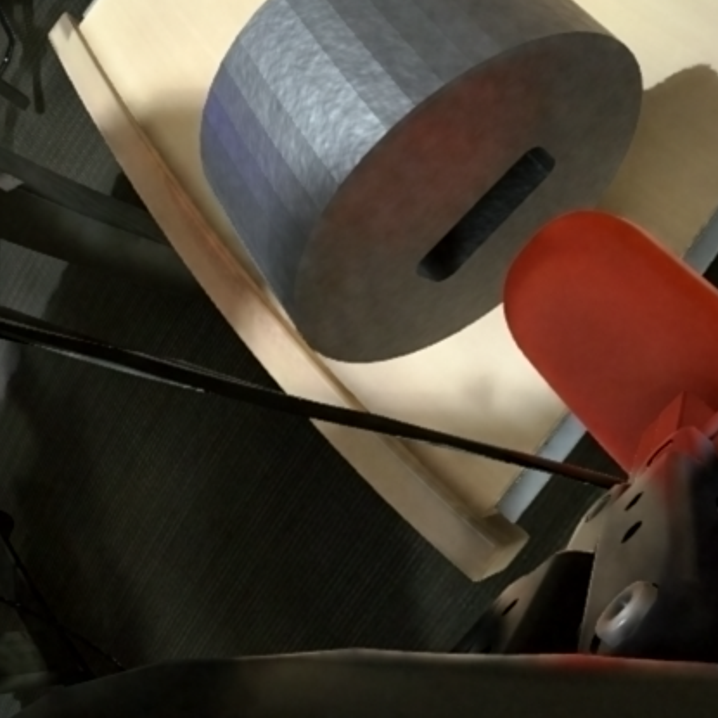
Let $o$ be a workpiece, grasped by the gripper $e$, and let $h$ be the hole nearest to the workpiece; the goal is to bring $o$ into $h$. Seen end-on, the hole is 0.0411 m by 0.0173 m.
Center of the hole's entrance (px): [486, 216]
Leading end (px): [537, 244]
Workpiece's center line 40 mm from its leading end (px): [663, 370]
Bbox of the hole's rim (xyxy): [416, 147, 555, 281]
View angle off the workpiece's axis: 67°
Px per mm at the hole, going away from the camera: 1.9
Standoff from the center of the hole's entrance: 12.7 mm
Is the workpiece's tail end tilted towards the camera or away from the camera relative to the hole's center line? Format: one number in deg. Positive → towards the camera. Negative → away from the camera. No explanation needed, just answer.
1
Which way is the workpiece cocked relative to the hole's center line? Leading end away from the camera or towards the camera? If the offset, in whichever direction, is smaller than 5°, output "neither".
neither
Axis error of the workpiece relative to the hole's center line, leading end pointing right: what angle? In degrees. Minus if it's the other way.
0
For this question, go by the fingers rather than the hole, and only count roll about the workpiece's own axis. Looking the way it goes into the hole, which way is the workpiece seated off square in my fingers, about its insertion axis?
Counterclockwise
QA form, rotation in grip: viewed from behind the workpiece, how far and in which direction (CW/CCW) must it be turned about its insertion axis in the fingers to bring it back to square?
2° CW
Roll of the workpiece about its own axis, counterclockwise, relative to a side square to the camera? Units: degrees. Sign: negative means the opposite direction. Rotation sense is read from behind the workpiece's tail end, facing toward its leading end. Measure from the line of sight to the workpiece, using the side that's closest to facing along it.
14
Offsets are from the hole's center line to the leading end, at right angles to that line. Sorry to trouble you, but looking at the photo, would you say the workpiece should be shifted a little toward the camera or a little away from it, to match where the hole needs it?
toward
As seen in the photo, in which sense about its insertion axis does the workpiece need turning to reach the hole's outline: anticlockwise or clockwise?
clockwise
